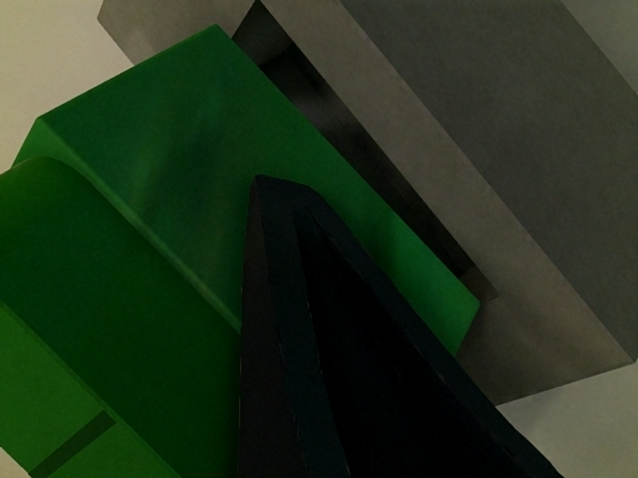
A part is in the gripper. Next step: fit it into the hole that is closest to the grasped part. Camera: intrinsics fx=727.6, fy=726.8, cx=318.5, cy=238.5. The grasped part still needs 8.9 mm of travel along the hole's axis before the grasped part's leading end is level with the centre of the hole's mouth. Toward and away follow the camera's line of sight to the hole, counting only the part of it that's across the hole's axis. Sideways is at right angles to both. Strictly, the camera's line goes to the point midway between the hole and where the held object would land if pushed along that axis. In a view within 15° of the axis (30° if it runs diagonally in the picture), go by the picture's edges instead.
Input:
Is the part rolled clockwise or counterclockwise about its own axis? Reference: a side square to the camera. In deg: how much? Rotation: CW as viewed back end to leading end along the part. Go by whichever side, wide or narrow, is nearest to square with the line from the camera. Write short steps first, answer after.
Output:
Across its leading end, its midline runs from (173, 81) to (420, 339)
Square to the camera, that would run from (169, 86) to (425, 336)
So it's rolled about 3° clockwise
Final answer: 3° clockwise

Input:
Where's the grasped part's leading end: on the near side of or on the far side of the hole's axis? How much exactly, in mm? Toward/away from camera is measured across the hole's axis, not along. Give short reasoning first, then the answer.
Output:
Leading end at (299, 212), hole at (331, 189)
Gap along the axis ≈ 8.9 mm
Pushed straight in, it lands at (330, 189)
Its miss has a component of 0.9 px to the far side
Scale that way ≈ 3.63 px/mm
Offset = 0.9 / 3.63 = 0.2 mm
Final answer: 0.2 mm to the far side

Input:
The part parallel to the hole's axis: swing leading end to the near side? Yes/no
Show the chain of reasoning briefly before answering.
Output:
If it were straight, the part would be seen about 52° from end-on
It's seen about 43° from end-on
Its back end leans 52 - 43 = 9° to the near side, so its leading end points to the far side
Final answer: yes

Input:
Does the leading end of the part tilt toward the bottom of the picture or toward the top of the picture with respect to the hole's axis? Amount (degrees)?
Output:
6° up

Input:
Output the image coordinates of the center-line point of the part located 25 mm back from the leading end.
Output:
(219, 294)

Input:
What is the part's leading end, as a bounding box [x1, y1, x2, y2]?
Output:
[137, 20, 483, 369]

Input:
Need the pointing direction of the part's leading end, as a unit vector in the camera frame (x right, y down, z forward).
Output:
[0.45, -0.51, 0.73]

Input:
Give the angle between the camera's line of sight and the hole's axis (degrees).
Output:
49

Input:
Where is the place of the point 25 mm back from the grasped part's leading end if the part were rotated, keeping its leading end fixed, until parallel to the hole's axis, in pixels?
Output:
(196, 290)

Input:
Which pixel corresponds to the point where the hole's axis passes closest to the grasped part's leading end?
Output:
(300, 212)
